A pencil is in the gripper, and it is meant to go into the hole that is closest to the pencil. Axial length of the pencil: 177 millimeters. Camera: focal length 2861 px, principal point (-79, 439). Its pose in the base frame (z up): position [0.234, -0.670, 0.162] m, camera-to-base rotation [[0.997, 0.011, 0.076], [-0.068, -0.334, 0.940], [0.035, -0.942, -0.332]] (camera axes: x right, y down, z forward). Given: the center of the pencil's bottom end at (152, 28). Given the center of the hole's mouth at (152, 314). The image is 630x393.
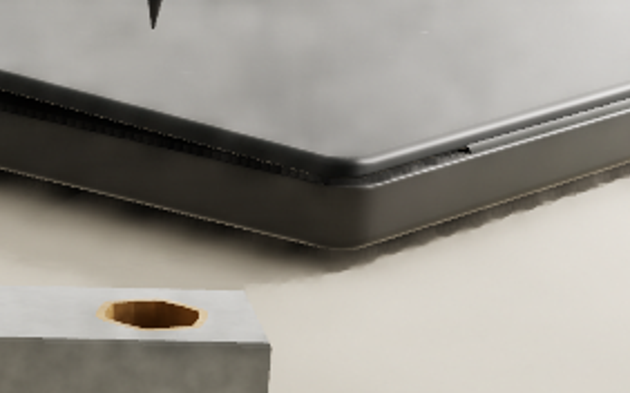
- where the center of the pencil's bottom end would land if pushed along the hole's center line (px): (133, 330)
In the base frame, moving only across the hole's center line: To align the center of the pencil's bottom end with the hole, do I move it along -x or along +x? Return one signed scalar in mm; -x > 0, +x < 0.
-3
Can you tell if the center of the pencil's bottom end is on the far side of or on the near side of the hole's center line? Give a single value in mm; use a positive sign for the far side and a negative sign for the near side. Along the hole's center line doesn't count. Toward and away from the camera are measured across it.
-7
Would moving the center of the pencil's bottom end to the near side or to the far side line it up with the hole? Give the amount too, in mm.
7 mm to the far side
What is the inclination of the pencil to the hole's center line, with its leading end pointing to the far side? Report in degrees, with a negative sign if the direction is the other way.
-0.1
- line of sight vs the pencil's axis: 79.0°
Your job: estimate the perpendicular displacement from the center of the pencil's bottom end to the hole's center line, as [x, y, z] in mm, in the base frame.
[3.3, 7.0, 0.0]
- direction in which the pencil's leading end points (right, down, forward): [-0.05, 0.94, 0.33]
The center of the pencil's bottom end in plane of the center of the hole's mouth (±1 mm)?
no
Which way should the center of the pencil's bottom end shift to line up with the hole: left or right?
right
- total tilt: 0.7°
